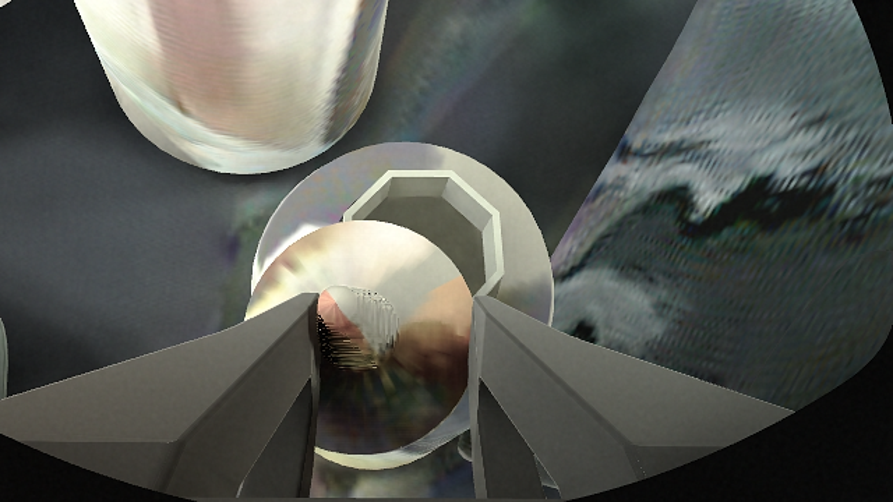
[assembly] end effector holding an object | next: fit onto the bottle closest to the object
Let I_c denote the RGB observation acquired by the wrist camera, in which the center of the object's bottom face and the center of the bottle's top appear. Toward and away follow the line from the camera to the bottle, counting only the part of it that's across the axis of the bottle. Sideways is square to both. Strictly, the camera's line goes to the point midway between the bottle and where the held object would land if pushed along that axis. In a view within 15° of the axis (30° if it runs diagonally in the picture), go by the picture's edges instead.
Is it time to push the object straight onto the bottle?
Not yet. Tilt the object's upper end 8 degrees to the right and 7 degrees further from the camera, pivoting on its bottom. Shift the object 2.2 mm to the right and 22.6 mm further from the camera. Then push it straight on.

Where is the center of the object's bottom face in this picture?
[368, 344]

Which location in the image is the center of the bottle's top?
[424, 243]

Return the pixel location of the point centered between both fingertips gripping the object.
[395, 332]

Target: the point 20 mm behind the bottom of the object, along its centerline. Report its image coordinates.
[355, 327]

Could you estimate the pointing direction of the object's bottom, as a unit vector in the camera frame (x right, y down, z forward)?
[0.01, 0.23, 0.97]

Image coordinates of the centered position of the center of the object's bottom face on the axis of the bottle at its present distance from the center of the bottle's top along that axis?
[428, 235]

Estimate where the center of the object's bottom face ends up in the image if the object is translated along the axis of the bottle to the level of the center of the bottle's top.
[366, 349]
